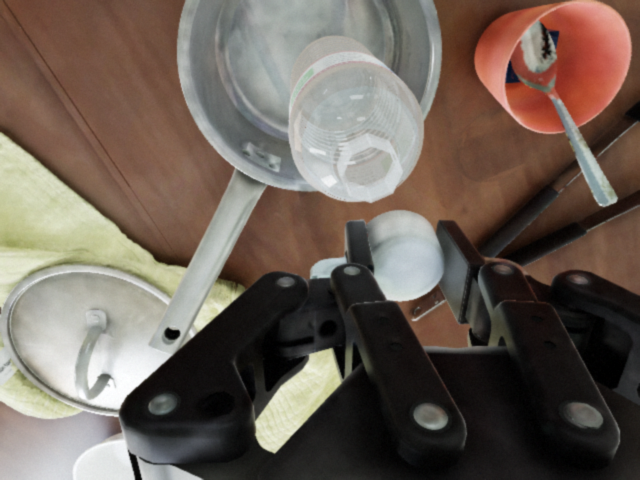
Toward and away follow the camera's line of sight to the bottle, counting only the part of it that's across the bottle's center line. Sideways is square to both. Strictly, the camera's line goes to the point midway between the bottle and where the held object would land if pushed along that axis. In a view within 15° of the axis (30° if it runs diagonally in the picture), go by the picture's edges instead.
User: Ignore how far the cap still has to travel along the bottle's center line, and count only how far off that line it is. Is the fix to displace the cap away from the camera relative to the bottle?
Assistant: No

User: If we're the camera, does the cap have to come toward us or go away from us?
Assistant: toward us

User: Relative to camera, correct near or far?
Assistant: Near

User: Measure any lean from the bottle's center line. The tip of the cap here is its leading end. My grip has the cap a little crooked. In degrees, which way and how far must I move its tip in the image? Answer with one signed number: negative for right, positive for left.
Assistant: 2.6°
